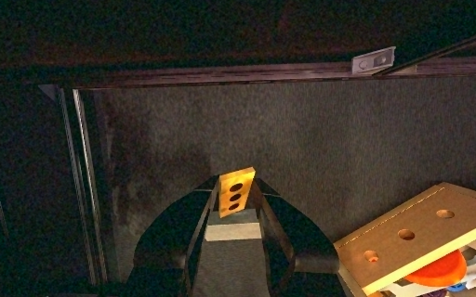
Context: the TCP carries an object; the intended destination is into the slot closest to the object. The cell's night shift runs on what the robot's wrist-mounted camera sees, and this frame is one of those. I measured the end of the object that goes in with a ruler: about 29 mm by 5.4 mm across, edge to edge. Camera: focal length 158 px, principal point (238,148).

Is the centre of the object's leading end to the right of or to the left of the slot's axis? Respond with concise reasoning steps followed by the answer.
Leading end at (231,211), slot at (234,216)
Gap along the axis ≈ 23.6 mm
Pushed straight in, it lands at (233,220)
Its miss has a component of 1.7 px to the left
Scale that way ≈ 0.82 px/mm
Offset = 1.7 / 0.82 = 2.1 mm
Answer: Left
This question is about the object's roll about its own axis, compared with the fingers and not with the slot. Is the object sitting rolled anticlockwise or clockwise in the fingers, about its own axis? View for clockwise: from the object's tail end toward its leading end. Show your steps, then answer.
Across its leading end, its midline runs from (219,215) to (243,206)
Square in the fingers, that would run from (219,210) to (244,212)
So it's rolled about 26° anticlockwise
Answer: Anticlockwise
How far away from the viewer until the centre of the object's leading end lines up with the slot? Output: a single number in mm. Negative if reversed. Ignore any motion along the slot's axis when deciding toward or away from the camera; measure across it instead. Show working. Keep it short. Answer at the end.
Leading end at (231,211), slot at (234,216)
Gap along the axis ≈ 23.6 mm
Pushed straight in, it lands at (233,220)
Its miss has a component of 3.9 px toward the viewer
Scale that way ≈ 0.79 px/mm
Offset = 3.9 / 0.79 = 4.9 mm
Answer: 4.9
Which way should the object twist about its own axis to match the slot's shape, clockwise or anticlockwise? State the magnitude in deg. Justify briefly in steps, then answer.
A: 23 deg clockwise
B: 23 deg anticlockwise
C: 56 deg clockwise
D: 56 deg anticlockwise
Across its leading end, its midline runs from (219,215) to (243,206)
Matched to the slot, that would run from (219,210) to (244,211)
So it's rolled about 23° anticlockwise
Answer: A
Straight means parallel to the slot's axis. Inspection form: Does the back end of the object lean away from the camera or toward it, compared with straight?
The back end leans 6° toward the camera.
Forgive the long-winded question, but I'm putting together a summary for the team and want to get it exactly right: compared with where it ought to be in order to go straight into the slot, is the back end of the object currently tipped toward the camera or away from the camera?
Toward
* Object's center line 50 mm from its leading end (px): (235,187)
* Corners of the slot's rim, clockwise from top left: (221,213), (247,211), (248,219), (221,220)
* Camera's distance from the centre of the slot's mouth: 21.5 cm
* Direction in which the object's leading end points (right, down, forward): [-0.10, 0.71, 0.70]
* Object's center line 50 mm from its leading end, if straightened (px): (225,184)
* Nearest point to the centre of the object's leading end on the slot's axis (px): (232,206)
